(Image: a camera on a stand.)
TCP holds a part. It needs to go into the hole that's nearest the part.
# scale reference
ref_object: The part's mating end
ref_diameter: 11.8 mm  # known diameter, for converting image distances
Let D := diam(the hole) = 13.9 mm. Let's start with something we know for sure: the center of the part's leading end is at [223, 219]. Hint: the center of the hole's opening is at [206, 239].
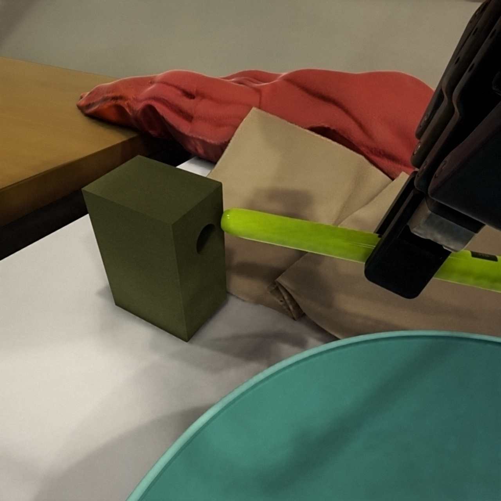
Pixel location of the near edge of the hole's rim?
[198, 237]

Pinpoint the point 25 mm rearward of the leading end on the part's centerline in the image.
[282, 231]

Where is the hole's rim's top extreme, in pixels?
[212, 223]

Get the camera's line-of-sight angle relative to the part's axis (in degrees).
74°

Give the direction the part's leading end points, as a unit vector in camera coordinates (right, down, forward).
[-0.96, -0.20, 0.20]

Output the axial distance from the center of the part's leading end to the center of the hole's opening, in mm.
4 mm

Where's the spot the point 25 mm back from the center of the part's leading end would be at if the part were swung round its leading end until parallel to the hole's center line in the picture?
[276, 239]

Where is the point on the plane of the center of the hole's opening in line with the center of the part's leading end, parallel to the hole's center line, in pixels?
[216, 216]

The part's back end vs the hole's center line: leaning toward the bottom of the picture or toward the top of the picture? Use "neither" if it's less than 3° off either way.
up

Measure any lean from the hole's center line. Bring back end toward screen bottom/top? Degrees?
Toward screen bottom, 9°

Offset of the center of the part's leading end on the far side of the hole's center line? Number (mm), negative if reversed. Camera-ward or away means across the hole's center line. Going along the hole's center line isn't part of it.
+1

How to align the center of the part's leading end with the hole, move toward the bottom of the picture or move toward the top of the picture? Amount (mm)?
down, 10 mm

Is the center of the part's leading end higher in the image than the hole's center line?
yes

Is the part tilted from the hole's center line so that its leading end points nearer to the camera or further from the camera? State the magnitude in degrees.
nearer, 11°

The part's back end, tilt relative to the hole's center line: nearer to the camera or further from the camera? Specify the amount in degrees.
further, 11°
